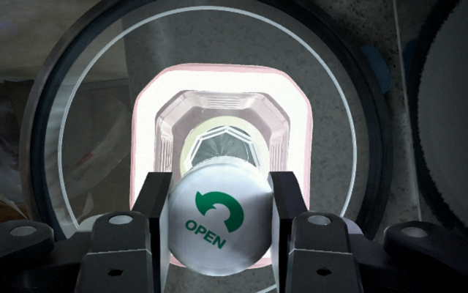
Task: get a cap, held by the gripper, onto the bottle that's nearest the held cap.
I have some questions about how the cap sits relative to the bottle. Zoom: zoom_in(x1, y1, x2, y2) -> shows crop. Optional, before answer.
zoom_in(90, 3, 380, 293)
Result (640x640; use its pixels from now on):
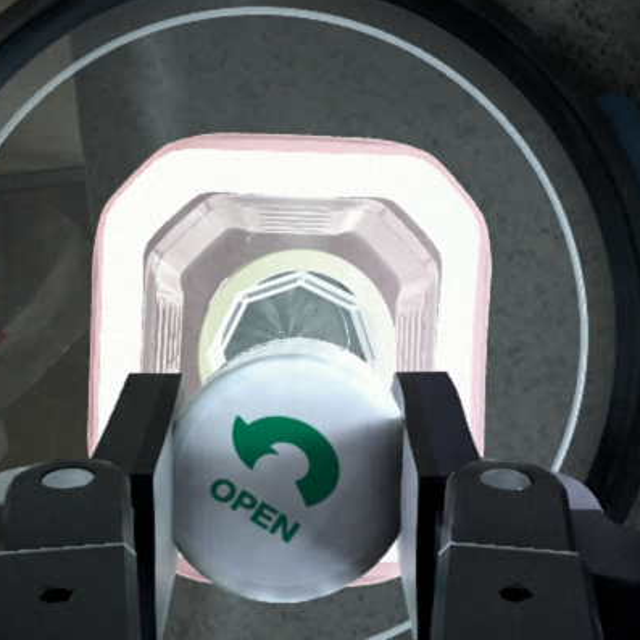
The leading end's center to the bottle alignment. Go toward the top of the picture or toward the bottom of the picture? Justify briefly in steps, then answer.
Leading end at [293, 453], bottle at [295, 359]
Gap along the axis ≈ 5.9 mm
Pushed straight on, it lands at [292, 449]
Its miss has a component of 89.7 px toward the bottom of the picture
Scale that way ≈ 7.05 px/mm
Offset = 89.7 / 7.05 = 12.7 mm
Final answer: Up
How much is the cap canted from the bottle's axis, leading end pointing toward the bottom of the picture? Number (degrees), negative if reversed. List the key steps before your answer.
Leading end at [293, 453]
20 mm back along its center line: [292, 477]
If it were straight, that would be at [294, 471]
The difference has a component of 5.4 px toward the bottom of the picture
At about 8.31 px/mm, that's 5.4 / 8.31 = 0.6 mm
Its back end leans asin(0.6 / 20) = 2° that way, so its leading end points toward the top of the picture
Final answer: -2
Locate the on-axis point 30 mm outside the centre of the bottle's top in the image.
[298, 367]
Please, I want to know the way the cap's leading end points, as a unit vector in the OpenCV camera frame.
[-0.02, -0.03, 1.00]
